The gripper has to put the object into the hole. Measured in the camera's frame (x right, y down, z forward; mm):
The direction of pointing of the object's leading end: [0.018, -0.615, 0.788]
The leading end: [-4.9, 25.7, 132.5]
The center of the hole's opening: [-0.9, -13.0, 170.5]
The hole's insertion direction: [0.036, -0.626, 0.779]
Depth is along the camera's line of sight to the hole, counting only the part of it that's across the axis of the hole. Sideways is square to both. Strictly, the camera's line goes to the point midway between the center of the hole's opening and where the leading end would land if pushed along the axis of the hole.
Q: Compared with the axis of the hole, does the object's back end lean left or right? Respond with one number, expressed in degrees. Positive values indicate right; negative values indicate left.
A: 1
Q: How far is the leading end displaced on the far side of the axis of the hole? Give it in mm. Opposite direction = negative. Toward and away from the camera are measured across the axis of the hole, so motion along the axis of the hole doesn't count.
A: 6.4
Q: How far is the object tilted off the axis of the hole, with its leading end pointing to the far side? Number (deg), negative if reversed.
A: 1
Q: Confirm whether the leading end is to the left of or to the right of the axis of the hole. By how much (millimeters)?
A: Left, 1.6 mm
